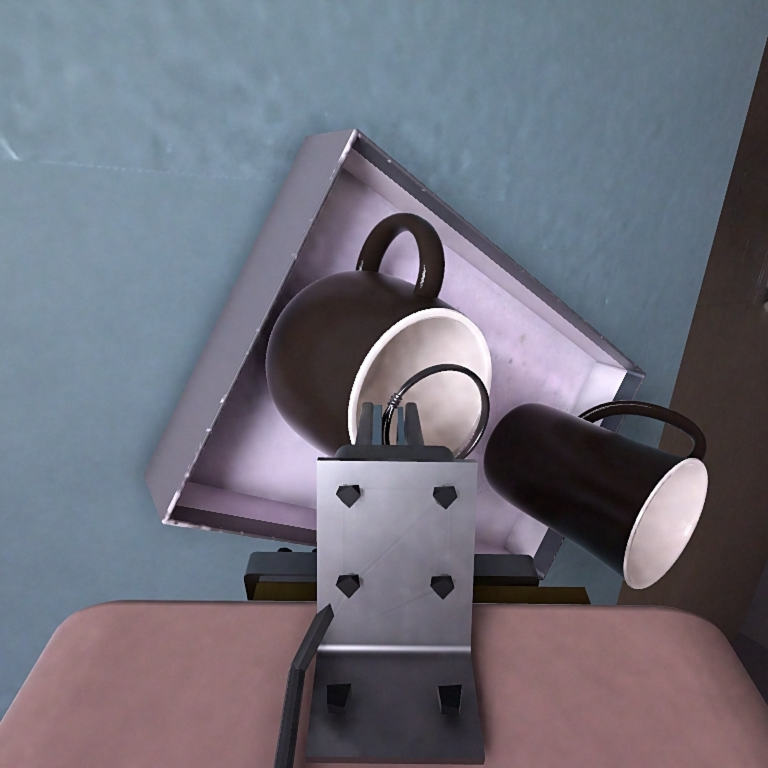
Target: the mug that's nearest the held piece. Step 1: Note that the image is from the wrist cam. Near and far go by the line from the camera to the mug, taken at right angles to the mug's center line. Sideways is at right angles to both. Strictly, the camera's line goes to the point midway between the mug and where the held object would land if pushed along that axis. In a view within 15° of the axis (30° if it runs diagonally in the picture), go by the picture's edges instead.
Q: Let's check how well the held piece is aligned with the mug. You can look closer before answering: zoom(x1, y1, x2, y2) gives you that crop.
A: zoom(240, 270, 580, 610)
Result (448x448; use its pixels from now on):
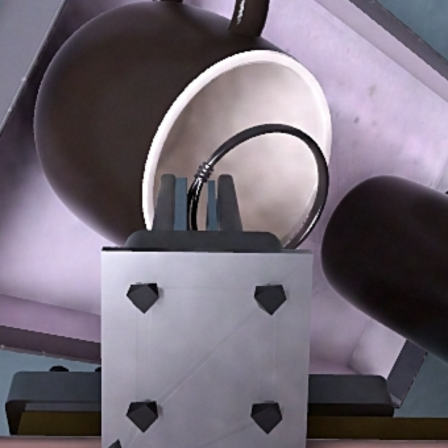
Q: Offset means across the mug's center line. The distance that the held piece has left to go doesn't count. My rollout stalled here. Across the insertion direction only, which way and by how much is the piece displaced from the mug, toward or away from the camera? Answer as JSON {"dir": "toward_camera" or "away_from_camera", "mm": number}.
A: {"dir": "toward_camera", "mm": 2.8}
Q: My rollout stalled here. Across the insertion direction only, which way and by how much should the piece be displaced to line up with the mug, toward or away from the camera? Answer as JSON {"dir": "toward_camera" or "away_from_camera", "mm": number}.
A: {"dir": "away_from_camera", "mm": 2.8}
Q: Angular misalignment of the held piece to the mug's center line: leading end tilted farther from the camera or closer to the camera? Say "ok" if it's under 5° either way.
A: Farther
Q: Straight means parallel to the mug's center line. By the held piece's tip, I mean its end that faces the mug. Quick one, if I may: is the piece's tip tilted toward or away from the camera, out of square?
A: Away
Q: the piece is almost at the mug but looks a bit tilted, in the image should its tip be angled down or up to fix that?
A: its tip should be angled down.
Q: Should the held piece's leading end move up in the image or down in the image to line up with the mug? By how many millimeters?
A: 6.5 mm up
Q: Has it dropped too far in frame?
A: Yes
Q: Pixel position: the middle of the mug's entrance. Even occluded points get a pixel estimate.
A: (247, 170)
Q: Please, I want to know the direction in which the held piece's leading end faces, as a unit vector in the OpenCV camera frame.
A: [-0.45, -0.37, 0.82]
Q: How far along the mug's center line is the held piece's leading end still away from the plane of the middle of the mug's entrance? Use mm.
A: 10.4 mm
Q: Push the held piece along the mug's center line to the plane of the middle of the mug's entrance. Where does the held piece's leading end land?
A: (230, 186)
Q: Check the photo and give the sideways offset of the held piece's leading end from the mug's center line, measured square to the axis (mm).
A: 7.1
